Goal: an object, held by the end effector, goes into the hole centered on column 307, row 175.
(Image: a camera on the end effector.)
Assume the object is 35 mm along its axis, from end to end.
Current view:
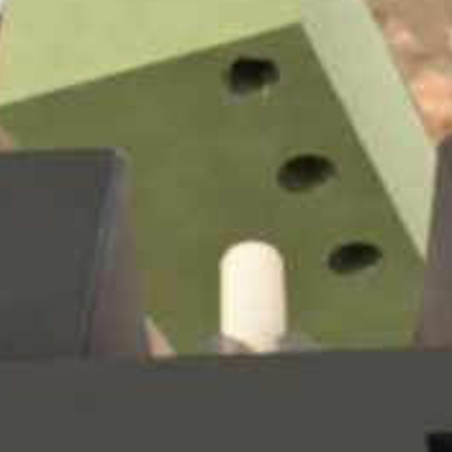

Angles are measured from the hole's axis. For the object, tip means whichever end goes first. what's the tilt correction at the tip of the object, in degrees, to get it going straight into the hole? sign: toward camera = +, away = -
-13°

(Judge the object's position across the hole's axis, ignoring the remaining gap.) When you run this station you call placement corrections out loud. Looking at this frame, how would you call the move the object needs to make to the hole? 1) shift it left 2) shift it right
2

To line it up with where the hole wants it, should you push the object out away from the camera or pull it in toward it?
Push out
